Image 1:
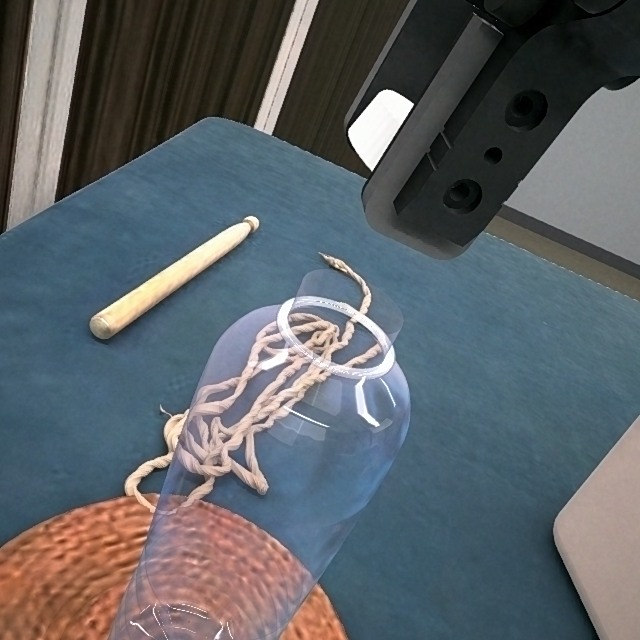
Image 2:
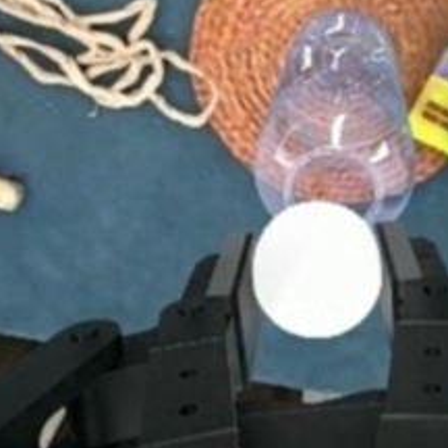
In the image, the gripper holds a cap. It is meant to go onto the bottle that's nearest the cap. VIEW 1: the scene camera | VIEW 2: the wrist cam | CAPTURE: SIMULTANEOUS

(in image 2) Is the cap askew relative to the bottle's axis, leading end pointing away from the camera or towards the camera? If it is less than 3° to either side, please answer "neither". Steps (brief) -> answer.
If it were straight, the cap would be seen about 31° from end-on
It's seen about 15° from end-on
Its tail end leans 31 - 15 = 16° towards the camera, so its leading end points away from the camera
=> Away
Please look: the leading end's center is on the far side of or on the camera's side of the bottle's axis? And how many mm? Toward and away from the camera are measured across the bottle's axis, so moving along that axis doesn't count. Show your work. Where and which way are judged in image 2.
Image 2: leading end at (317, 263), bottle at (333, 193)
Image 1: leading end at (405, 179), bottle at (337, 333)
Let g be the gap along the axis, d the offset away from image 2's camera, and s the offset to the right in image 2
s ≈ -2.6 mm
In image 2 it looks 17.6 mm out along the axis: 0.43 g + 0.9 d + 0.01 s = 17.6
In image 1 it looks 35.4 mm out along the axis: 0.87 g - 0.1 d - 0.49 s = 35.4
Solving: g = 39.3 mm, d = 0.8 mm
=> 0.8 mm to the far side
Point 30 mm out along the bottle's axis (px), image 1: (390, 224)
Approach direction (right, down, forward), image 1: [-0.37, 0.79, 0.49]
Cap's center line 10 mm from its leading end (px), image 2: (317, 274)
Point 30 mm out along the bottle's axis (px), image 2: (329, 242)
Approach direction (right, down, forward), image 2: [0.02, -0.37, 0.93]
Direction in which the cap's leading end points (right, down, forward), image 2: [-0.03, -0.10, 0.99]
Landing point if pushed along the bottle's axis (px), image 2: (324, 195)
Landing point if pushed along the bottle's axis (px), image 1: (334, 326)
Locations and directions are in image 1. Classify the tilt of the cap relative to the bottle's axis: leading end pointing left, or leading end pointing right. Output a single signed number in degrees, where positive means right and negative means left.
-16
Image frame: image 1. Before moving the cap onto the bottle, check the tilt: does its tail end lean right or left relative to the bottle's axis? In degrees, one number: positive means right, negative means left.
16
